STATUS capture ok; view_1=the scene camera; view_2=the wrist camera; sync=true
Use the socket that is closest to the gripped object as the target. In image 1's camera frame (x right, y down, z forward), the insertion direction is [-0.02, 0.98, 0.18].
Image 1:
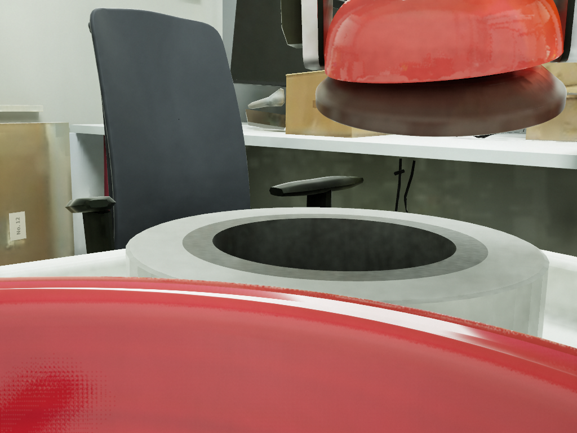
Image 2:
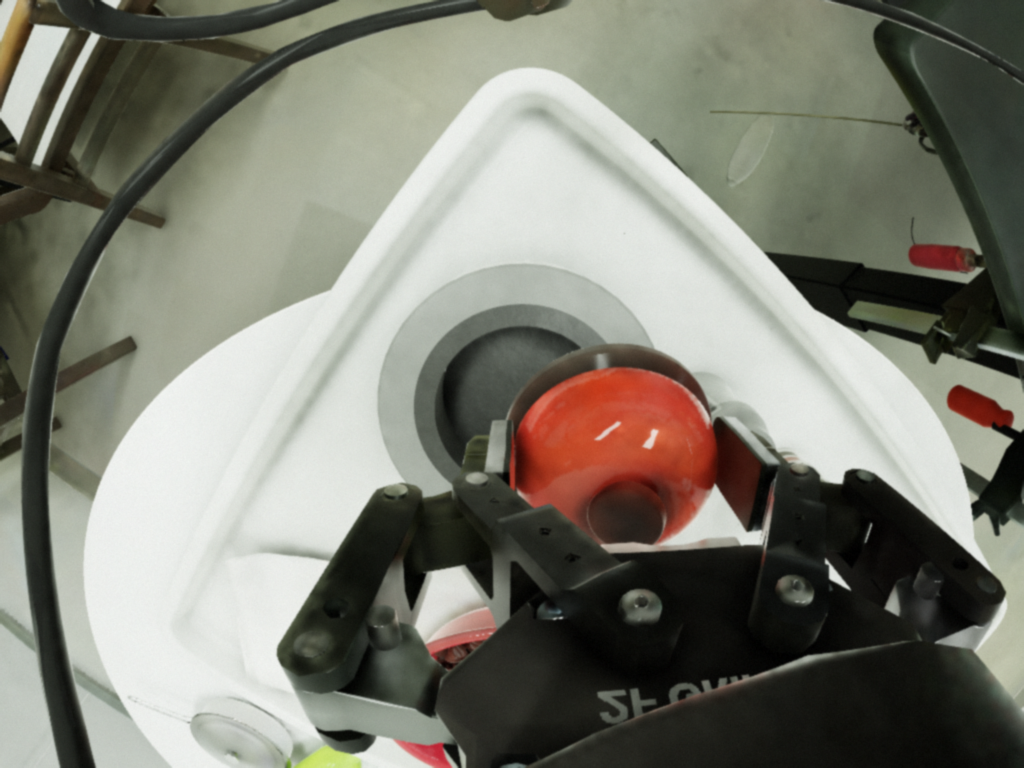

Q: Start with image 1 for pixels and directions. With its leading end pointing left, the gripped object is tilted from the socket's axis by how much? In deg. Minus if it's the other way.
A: -2
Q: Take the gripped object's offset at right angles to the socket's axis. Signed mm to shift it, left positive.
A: 29 mm
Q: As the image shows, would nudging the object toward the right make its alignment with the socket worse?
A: Yes
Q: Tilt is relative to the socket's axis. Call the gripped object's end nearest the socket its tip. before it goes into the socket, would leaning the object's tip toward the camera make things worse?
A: no
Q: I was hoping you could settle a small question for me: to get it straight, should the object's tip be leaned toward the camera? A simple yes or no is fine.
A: Yes
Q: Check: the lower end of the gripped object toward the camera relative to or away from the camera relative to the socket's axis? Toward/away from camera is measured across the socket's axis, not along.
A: away
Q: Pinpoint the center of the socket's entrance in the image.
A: [332, 239]
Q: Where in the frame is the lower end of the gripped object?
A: [435, 100]
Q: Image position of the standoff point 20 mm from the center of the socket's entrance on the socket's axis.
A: [334, 176]
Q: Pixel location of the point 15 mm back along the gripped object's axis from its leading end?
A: [437, 49]
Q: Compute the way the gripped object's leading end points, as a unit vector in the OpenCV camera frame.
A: [0.05, 0.91, 0.42]
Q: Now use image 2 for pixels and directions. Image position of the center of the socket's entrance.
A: [522, 413]
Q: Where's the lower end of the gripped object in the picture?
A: [608, 436]
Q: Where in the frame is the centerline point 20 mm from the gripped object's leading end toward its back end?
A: [617, 474]
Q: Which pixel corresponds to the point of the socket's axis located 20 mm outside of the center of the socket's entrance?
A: [523, 430]
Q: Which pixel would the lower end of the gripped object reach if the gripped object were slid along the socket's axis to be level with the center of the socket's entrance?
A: [590, 398]
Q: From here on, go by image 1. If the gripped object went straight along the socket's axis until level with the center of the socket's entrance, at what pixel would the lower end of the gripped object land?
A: [427, 240]
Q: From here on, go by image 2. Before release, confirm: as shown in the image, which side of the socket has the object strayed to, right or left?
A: Right
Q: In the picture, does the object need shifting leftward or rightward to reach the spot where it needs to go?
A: It needs shifting leftward.
